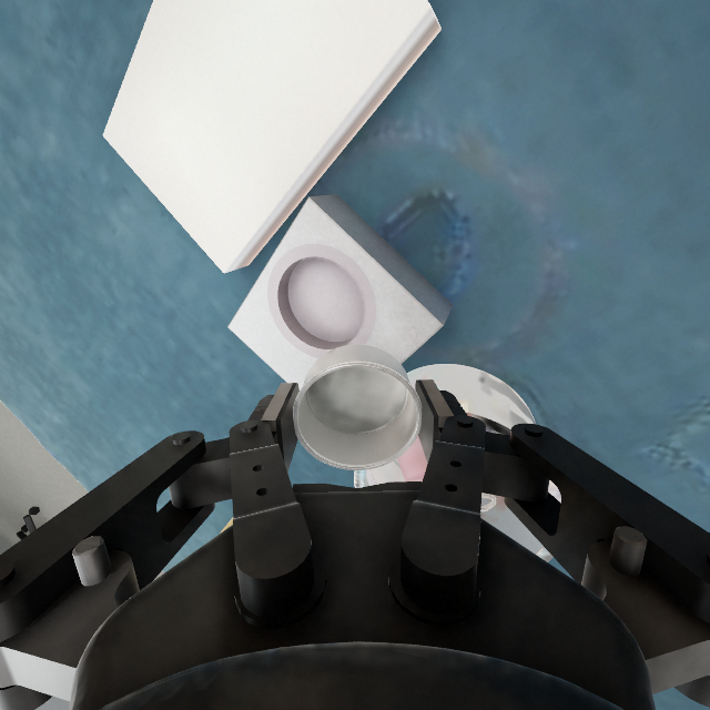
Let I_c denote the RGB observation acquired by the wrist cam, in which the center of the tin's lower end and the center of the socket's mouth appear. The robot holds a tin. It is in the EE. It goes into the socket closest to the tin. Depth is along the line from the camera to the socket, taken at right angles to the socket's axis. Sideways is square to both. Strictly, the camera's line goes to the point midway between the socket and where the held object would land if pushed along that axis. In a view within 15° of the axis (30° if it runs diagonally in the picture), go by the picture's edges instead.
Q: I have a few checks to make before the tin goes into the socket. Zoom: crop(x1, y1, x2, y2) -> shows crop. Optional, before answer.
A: crop(260, 230, 610, 580)
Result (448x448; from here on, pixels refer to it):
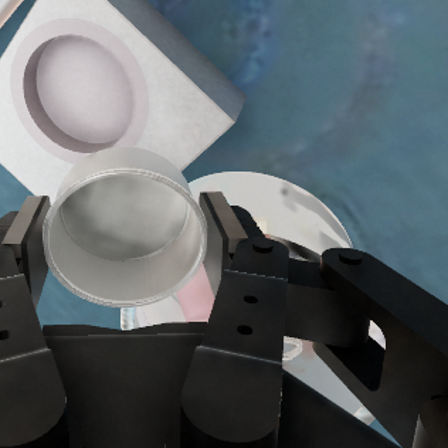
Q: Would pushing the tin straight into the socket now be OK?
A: No. Swing the tin's tail end 15.4° toward the top of the picture and 14.7° away from the viewer, pivoting on its leading end. Shift the tin 42.0 mm toward the top of the picture and 3.9 mm away from the viewer. Then slide it straight in.
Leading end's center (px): [124, 207]
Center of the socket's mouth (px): [76, 96]
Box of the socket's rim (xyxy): [22, 34, 133, 153]
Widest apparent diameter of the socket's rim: 124 px
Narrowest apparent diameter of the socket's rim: 104 px
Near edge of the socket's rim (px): [114, 55]
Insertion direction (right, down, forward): [0.35, -0.40, 0.84]
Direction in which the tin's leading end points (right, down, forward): [-0.01, -0.43, 0.90]
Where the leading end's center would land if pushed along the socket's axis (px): [153, 165]
